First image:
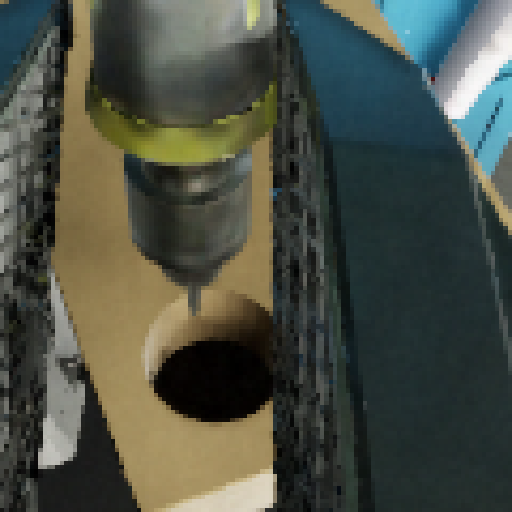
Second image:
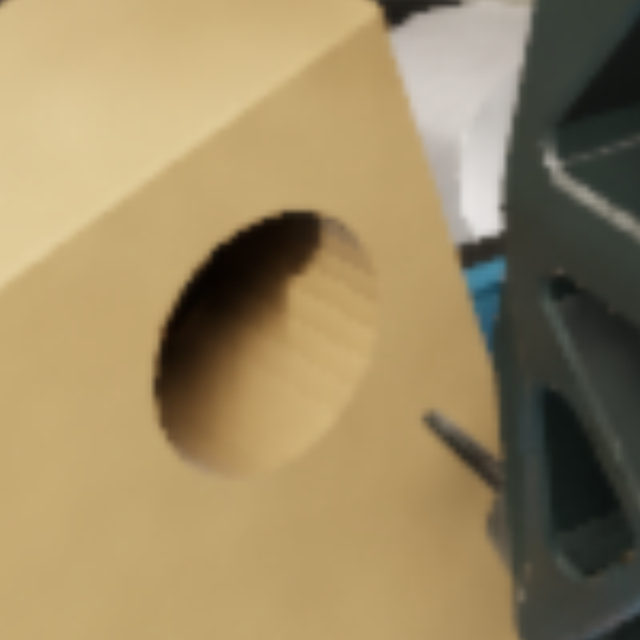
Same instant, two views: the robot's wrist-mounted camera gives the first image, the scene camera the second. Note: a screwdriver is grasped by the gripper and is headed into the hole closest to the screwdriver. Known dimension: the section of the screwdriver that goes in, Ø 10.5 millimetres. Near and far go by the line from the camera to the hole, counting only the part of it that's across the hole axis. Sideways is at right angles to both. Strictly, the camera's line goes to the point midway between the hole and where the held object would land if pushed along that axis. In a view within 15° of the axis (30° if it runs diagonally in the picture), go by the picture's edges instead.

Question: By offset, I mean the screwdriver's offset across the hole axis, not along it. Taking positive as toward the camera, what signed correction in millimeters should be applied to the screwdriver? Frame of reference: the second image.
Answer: +2 mm
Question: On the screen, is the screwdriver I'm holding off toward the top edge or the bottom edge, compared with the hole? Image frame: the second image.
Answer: top
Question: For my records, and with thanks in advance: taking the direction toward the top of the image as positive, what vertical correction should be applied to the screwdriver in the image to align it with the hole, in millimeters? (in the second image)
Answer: -1 mm
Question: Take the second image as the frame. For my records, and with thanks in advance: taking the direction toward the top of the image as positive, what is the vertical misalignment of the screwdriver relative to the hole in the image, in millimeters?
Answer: +1 mm
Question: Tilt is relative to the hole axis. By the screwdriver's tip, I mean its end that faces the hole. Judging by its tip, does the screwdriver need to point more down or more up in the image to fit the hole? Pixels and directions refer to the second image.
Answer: down
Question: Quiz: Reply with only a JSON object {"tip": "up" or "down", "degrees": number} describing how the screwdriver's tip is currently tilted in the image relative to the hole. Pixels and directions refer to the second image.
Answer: {"tip": "up", "degrees": 9}
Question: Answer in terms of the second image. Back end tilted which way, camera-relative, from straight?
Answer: Away from the camera.
